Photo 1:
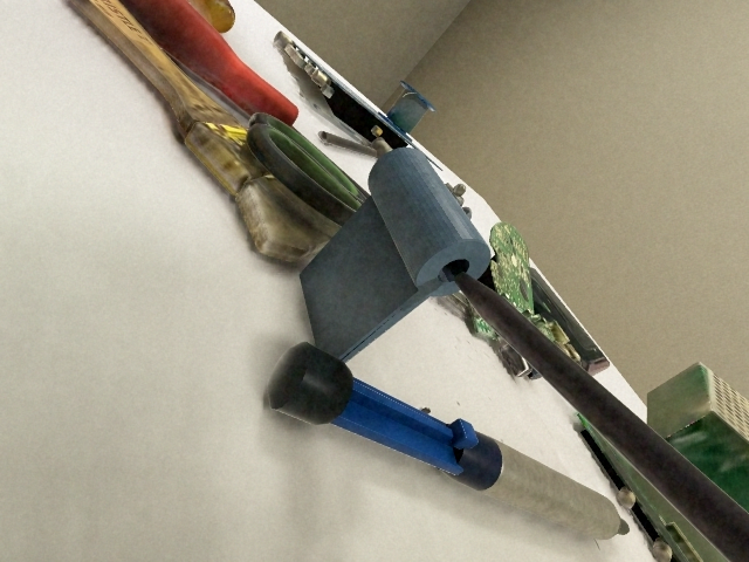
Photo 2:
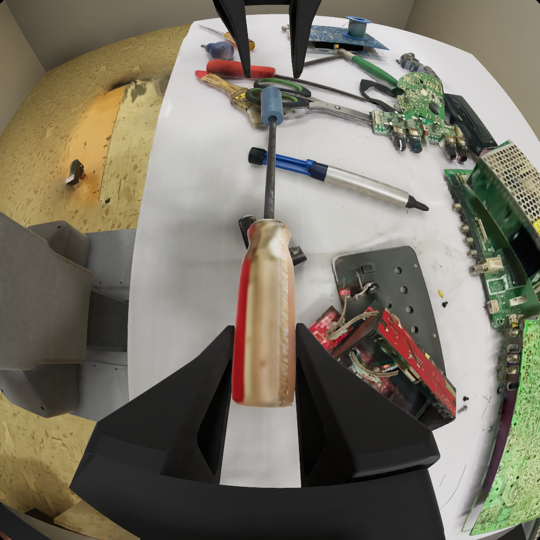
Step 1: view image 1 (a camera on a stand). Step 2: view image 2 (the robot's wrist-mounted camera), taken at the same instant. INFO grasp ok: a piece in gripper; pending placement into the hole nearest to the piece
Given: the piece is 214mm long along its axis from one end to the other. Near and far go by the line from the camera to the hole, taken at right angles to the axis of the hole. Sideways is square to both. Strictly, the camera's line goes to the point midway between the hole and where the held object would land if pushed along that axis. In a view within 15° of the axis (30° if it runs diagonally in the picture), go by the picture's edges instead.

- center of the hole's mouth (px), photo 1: (453, 271)
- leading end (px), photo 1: (459, 277)
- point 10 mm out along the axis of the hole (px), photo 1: (472, 303)
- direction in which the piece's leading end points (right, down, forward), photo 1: [-0.39, -0.57, 0.72]
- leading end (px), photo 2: (272, 120)
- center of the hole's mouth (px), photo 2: (272, 118)
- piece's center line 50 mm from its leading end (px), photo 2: (271, 151)
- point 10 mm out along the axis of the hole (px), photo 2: (272, 126)
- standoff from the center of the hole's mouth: 2 mm
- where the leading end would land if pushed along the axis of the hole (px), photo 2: (272, 118)
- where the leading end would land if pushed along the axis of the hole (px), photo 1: (455, 270)

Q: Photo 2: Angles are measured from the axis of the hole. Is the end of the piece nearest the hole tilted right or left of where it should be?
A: right

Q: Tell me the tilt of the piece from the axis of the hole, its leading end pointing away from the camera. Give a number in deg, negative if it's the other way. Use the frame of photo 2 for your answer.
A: 13

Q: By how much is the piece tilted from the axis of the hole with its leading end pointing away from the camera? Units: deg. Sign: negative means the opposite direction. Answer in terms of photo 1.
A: 7
